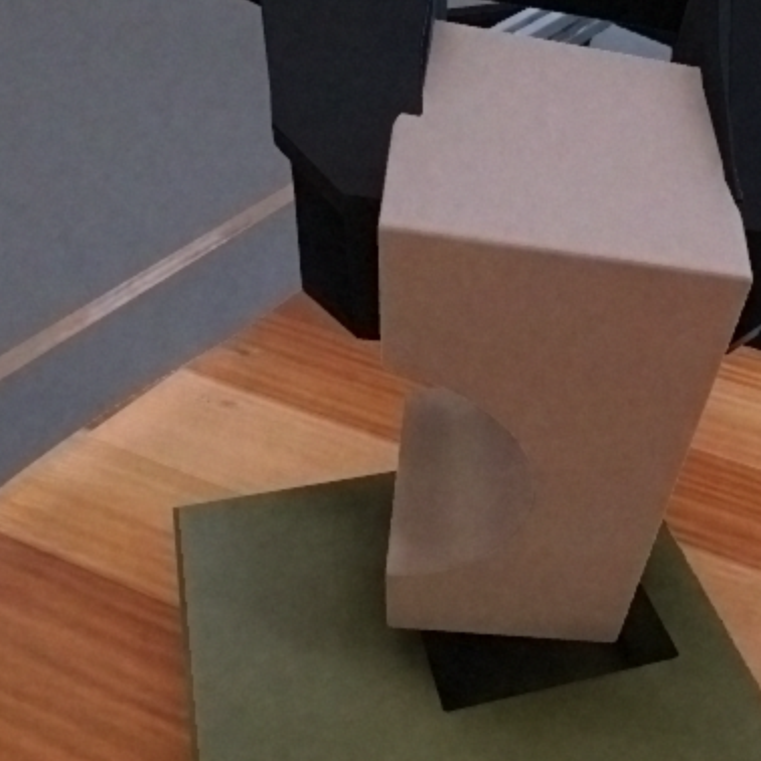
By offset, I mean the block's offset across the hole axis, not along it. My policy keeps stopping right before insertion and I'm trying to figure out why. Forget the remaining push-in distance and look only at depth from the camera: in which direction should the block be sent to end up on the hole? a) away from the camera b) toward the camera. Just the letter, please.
b

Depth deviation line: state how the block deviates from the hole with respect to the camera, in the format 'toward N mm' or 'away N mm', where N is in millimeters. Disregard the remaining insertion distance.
away 4.9 mm

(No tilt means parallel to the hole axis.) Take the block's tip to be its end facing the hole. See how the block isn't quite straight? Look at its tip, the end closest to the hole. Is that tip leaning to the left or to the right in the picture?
Left

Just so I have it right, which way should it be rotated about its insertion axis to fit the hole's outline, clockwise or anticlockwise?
Anticlockwise

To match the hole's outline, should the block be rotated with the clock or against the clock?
against

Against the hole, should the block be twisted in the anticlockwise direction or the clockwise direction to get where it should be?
anticlockwise

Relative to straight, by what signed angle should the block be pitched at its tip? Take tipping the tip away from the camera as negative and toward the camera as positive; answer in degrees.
+13°

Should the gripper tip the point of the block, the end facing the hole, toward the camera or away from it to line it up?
Toward the camera

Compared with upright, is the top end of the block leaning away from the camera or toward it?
toward

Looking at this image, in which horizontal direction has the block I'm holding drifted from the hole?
To the left.

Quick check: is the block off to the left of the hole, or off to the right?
It's off to the left.
